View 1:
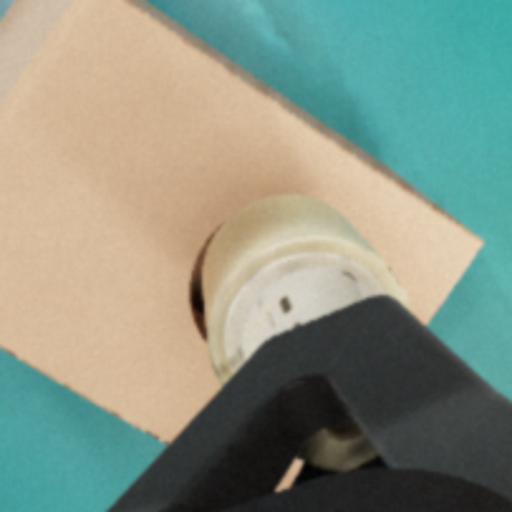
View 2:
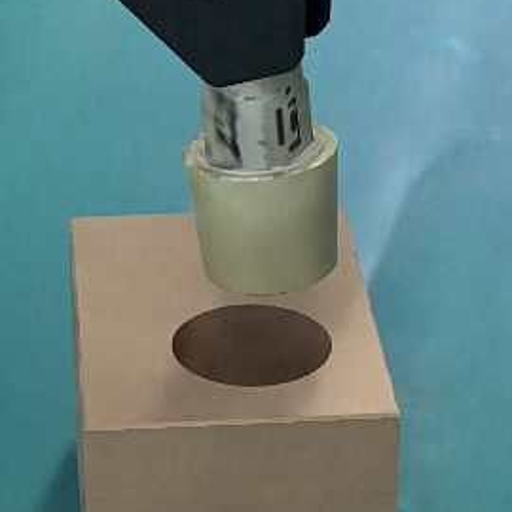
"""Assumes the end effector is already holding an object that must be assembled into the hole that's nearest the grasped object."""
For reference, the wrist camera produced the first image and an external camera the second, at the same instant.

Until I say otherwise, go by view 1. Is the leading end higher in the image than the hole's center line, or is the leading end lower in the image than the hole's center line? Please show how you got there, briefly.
Leading end at (283, 272), hole at (280, 287)
Gap along the axis ≈ 10.5 mm
Pushed straight in, it lands at (263, 246)
Its miss has a component of 41.8 px toward the top of the picture
Scale that way ≈ 7.42 px/mm
Offset = 41.8 / 7.42 = 5.6 mm
So: higher
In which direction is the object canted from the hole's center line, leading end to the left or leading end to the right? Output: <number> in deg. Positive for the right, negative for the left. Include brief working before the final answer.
Leading end at (283, 272)
10 mm back along its center line: (296, 302)
If it were straight, that would be at (305, 298)
The difference has a component of 8.4 px to the left
At about 8.55 px/mm, that's 8.4 / 8.55 = 1.0 mm
Its back end leans asin(1.0 / 10) = 6° that way, so its leading end points to the right
So: 6
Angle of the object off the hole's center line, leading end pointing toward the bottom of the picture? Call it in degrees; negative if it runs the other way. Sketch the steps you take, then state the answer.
Leading end at (283, 272)
10 mm back along its center line: (296, 302)
If it were straight, that would be at (305, 298)
The difference has a component of 3.0 px toward the bottom of the picture
At about 8.19 px/mm, that's 3.0 / 8.19 = 0.4 mm
Its back end leans asin(0.4 / 10) = 2° that way, so its leading end points toward the top of the picture
So: -2
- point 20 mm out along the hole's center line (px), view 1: (322, 341)
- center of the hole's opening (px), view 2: (251, 344)
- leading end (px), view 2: (270, 265)
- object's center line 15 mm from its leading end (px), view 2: (262, 174)
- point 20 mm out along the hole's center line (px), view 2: (252, 226)
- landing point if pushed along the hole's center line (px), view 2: (269, 325)
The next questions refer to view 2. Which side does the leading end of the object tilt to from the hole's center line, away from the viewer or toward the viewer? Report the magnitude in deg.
3° toward
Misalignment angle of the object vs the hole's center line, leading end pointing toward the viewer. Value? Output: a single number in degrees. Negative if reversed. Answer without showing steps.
3
